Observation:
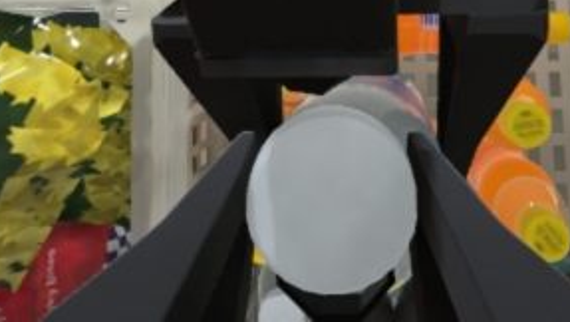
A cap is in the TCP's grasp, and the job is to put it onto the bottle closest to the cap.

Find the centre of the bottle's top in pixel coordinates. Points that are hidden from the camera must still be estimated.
[333, 258]
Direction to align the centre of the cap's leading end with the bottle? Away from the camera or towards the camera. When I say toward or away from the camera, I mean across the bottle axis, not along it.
away
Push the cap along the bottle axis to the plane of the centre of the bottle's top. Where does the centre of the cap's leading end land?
[334, 178]
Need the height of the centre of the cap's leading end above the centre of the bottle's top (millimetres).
4 mm
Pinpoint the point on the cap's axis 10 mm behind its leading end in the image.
[331, 202]
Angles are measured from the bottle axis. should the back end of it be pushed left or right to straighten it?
left
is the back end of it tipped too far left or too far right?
right
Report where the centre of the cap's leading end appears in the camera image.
[332, 183]
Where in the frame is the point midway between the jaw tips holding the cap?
[332, 156]
